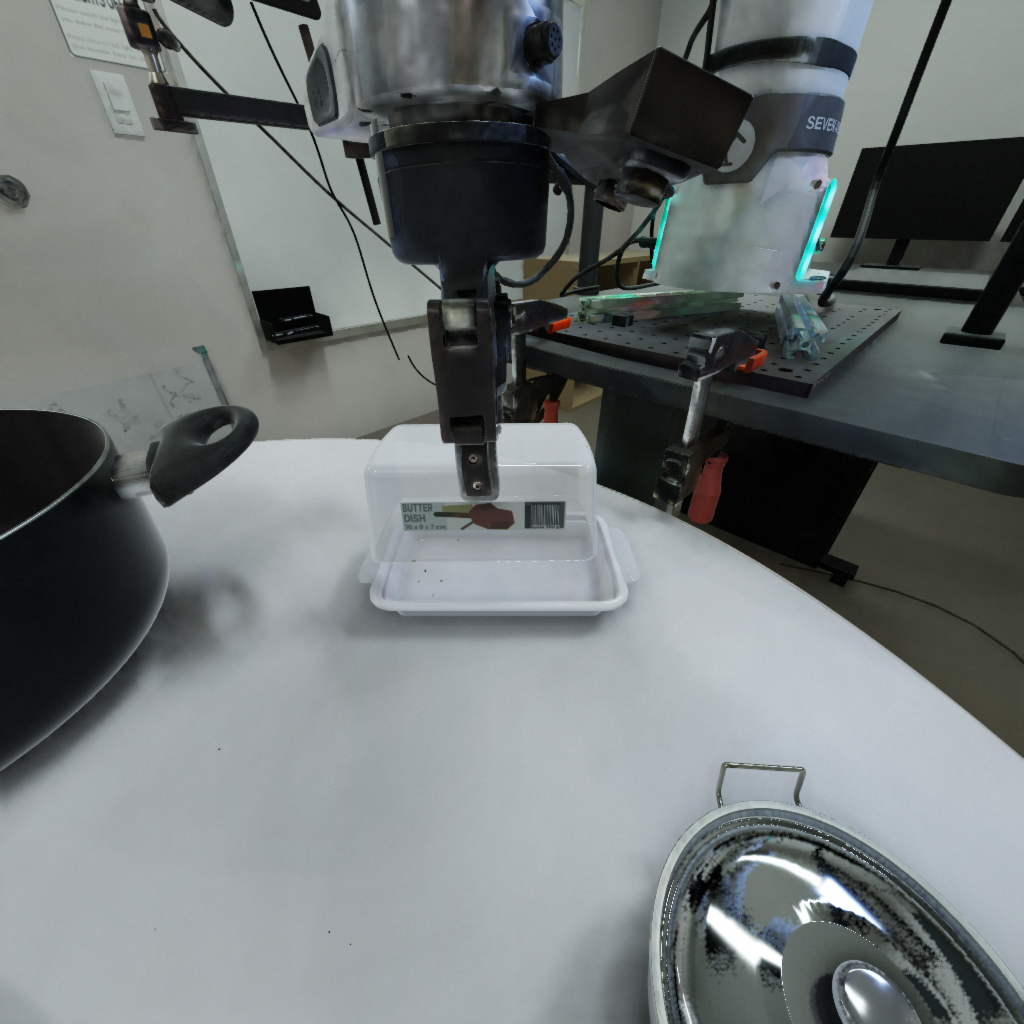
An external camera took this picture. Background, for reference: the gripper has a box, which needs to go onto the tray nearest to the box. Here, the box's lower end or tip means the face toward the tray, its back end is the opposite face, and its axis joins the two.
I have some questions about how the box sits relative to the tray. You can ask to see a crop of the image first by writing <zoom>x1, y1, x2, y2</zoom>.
<zoom>250, 240, 720, 710</zoom>
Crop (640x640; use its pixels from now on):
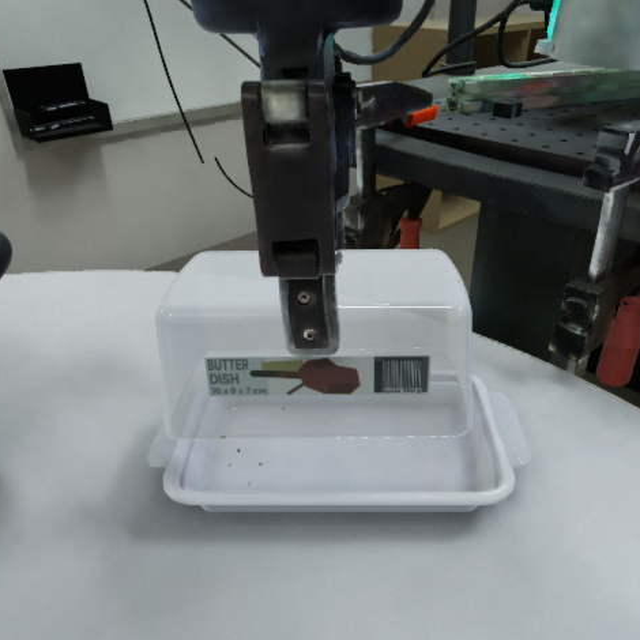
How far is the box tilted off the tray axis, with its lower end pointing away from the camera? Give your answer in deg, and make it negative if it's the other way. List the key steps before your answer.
Lower end at (322, 388)
10 mm back along its center line: (321, 372)
If it were straight, that would be at (321, 373)
The difference has a component of 0.7 px further from the camera
At about 1.11 px/mm, that's 0.7 / 1.11 = 0.6 mm
Its back end leans asin(0.6 / 10) = 3° that way, so its lower end points nearer to the camera
Final answer: -3
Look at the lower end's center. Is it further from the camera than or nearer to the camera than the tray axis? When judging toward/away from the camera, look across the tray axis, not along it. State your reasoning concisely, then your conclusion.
Lower end at (322, 388), tray at (340, 424)
Gap along the axis ≈ 7.5 mm
Pushed straight on, it lands at (322, 400)
Its miss has a component of 24.9 px further from the camera
Scale that way ≈ 1.21 px/mm
Offset = 24.9 / 1.21 = 20.6 mm
Final answer: further
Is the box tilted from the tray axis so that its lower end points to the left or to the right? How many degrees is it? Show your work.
Lower end at (322, 388)
10 mm back along its center line: (321, 372)
If it were straight, that would be at (321, 373)
The difference has a component of 0.2 px to the left
At about 1.96 px/mm, that's 0.2 / 1.96 = 0.1 mm
Its back end leans asin(0.1 / 10) = 1° that way, so its lower end points to the right
Final answer: 1 degree right
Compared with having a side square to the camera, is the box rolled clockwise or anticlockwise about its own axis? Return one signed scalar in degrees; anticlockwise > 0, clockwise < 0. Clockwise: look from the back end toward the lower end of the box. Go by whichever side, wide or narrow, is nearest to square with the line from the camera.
-4
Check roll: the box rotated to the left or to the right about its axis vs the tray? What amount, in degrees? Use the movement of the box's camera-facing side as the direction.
0 degrees
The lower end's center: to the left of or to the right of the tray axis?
left
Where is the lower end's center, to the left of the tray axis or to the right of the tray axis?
left
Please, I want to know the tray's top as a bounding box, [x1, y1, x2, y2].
[151, 368, 528, 500]
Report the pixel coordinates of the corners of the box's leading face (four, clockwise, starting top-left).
(197, 350), (451, 347), (480, 437), (155, 441)
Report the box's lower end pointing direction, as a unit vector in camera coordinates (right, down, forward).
[0.01, 0.86, 0.51]
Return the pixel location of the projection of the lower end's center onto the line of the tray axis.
(340, 412)
